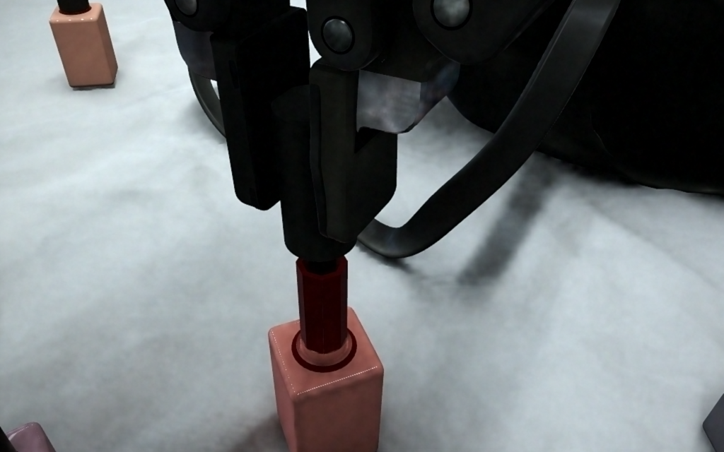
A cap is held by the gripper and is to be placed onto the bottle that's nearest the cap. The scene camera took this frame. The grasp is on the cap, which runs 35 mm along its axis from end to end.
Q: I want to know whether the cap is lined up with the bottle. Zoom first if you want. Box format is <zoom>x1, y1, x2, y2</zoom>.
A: <zoom>250, 190, 400, 340</zoom>
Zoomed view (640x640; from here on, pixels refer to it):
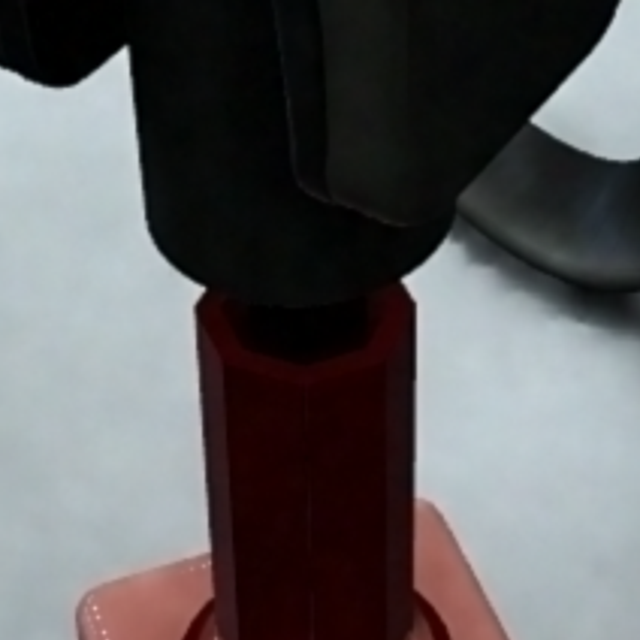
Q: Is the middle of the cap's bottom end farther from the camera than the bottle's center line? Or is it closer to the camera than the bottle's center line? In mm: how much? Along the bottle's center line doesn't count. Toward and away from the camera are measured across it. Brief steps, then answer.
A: Lower end at (301, 205), bottle at (305, 306)
Gap along the axis ≈ 10.2 mm
Pushed straight on, it lands at (305, 340)
Its miss has a component of 33.8 px closer to the camera
Scale that way ≈ 12.12 px/mm
Offset = 33.8 / 12.12 = 2.8 mm
Answer: Closer, 2.8 mm
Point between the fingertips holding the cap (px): (281, 42)
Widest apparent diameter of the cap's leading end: 312 px
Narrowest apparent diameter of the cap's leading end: 199 px
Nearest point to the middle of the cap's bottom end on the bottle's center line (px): (301, 171)
